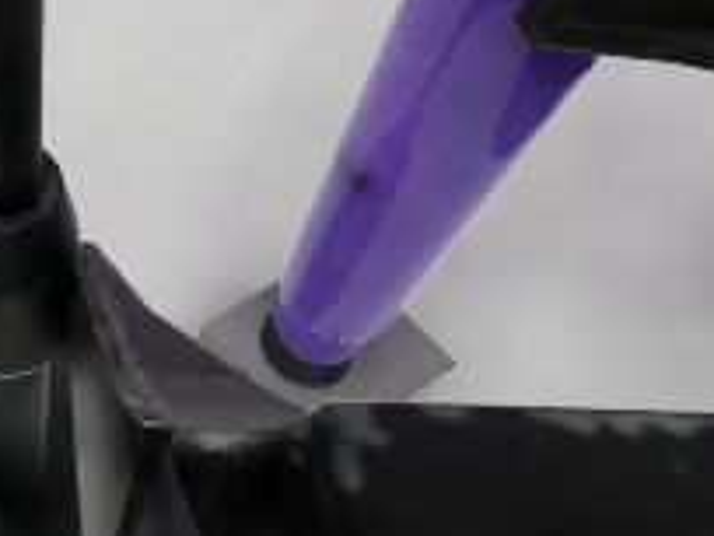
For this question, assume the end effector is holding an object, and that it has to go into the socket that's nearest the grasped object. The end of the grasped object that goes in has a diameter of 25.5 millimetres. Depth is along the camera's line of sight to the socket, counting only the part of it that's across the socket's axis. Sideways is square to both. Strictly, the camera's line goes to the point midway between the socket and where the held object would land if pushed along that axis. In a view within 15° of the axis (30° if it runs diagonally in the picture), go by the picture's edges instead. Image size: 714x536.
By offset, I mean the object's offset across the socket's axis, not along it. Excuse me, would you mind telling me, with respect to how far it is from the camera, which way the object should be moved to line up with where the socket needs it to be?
Nearer the camera
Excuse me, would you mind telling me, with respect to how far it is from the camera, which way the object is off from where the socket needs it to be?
Too far from the camera
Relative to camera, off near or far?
Far
